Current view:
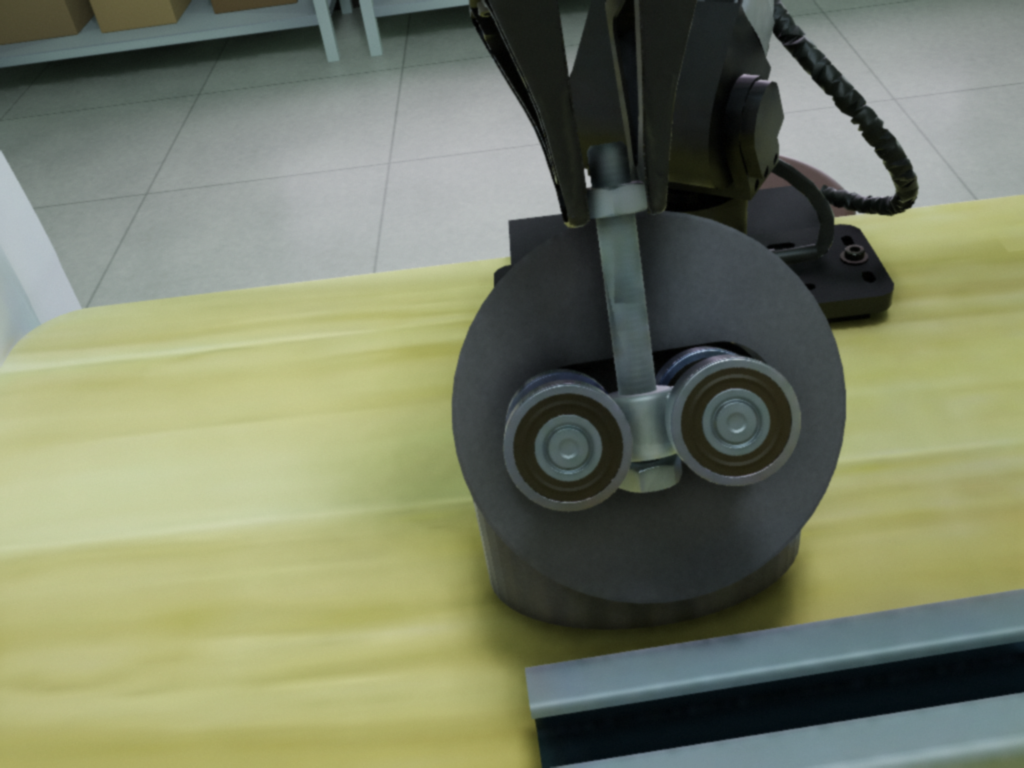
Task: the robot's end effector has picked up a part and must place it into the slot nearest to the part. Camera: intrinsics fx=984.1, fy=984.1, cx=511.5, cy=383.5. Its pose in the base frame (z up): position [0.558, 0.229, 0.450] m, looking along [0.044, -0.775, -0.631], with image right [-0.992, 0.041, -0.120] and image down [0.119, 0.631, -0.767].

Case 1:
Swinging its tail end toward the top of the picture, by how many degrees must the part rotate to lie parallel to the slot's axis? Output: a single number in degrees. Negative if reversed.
0.9

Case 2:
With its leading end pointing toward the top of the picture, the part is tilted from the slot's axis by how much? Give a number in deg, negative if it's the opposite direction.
0.9

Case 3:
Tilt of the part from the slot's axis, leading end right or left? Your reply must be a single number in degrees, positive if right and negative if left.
1.3

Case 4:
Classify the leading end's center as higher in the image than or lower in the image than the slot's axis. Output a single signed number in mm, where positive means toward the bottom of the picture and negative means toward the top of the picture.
0.5

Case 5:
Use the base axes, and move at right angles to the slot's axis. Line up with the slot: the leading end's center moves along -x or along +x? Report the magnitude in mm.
5.7 mm -x

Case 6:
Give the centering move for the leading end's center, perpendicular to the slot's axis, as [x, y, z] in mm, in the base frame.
[-5.7, -0.1, -0.3]

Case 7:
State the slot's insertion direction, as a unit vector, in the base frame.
[0.05, -0.83, -0.56]

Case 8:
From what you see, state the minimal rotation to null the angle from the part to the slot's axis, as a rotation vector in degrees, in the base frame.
[1, -1, 1]
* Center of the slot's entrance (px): (649, 410)
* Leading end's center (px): (632, 412)
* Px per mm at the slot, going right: 3.1
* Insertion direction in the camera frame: [-0.02, -0.09, 1.00]
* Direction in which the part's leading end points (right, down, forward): [0.01, -0.10, 0.99]

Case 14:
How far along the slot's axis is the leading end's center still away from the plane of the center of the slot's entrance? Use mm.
Hard to tell when looking along the axis: about 0 to 24 mm. A side view would settle it.
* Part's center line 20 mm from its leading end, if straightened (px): (641, 420)
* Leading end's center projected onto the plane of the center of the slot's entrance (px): (632, 412)
